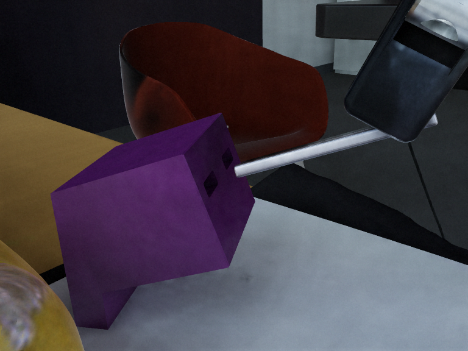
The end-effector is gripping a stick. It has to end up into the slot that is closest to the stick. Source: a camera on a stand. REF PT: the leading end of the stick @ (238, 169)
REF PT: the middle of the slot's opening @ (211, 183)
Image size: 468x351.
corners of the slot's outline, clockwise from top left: (212, 169), (218, 183), (209, 198), (202, 183)
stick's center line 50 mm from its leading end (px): (403, 125)
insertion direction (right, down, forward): [-0.92, 0.25, 0.32]
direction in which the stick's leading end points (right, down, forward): [-0.91, 0.24, 0.33]
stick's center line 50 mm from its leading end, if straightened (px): (402, 124)
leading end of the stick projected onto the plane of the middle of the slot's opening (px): (208, 178)
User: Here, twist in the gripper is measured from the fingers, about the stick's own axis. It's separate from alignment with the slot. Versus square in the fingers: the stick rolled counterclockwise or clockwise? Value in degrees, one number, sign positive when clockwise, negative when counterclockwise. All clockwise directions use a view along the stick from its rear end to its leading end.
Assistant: 5
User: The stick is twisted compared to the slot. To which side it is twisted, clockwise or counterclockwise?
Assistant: Clockwise
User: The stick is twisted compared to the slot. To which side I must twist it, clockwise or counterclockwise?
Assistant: Counterclockwise
